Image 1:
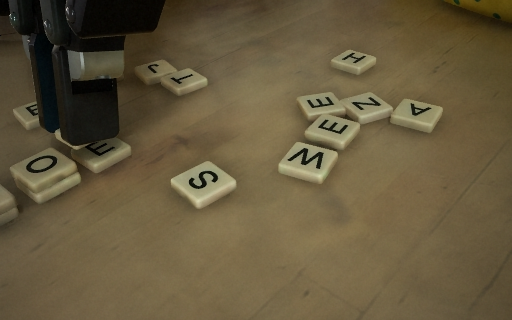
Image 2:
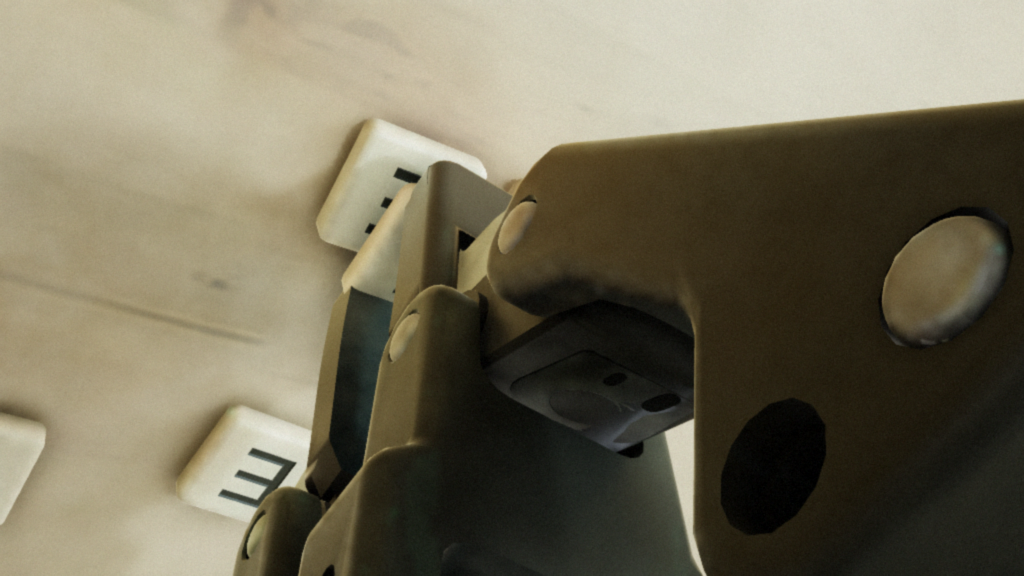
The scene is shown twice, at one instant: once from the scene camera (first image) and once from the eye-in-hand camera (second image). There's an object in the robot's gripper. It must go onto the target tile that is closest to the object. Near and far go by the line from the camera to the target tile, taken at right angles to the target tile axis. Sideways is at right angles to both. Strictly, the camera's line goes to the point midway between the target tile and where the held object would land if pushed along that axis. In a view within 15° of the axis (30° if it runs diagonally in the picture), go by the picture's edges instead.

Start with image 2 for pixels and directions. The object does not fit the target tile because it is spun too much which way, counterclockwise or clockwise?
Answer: clockwise

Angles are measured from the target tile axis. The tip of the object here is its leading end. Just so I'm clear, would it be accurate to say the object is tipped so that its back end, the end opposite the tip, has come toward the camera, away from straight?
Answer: No

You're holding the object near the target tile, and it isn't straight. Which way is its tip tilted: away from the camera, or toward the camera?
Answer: toward

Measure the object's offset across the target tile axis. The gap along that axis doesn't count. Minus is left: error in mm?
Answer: 0.8 mm

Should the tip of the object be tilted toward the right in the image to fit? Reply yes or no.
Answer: no

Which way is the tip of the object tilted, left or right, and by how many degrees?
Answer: Right, 3.8 degrees

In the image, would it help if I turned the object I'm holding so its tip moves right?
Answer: No

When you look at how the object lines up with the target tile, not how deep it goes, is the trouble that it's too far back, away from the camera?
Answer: Yes
